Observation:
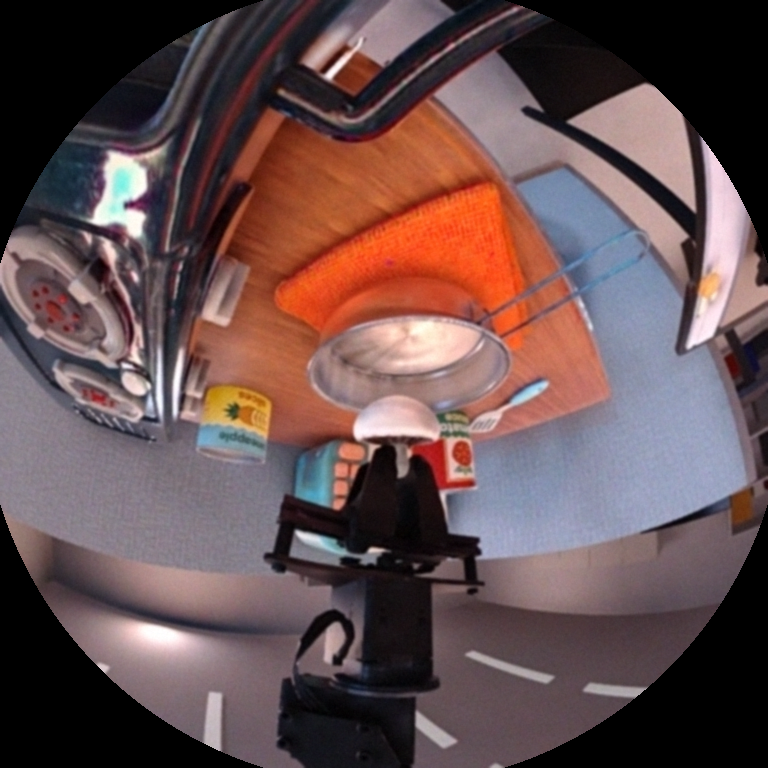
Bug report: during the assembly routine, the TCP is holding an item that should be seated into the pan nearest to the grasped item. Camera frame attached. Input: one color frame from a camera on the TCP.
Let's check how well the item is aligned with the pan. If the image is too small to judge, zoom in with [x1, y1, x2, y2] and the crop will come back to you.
[160, 240, 540, 620]
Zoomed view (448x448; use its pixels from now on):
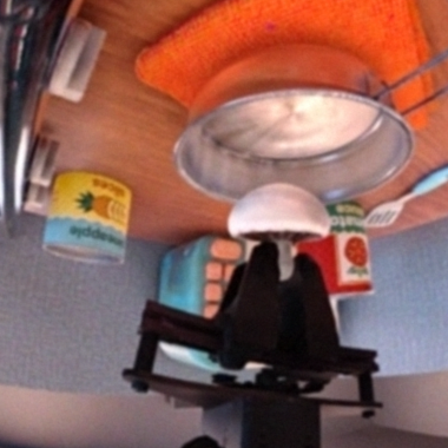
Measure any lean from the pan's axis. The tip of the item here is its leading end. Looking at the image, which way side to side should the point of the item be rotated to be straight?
Left
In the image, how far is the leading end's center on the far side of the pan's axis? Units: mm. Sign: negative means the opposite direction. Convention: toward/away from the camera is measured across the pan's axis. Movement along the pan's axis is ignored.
16.2
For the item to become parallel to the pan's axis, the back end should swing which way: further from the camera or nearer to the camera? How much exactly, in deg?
Nearer, 7°
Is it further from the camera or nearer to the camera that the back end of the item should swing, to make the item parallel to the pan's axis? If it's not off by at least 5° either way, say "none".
Nearer
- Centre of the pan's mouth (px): (293, 168)
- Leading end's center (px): (279, 185)
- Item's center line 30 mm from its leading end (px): (279, 250)
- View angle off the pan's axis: 64°
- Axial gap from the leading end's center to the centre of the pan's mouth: 0.1 mm
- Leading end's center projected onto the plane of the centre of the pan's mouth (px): (279, 184)
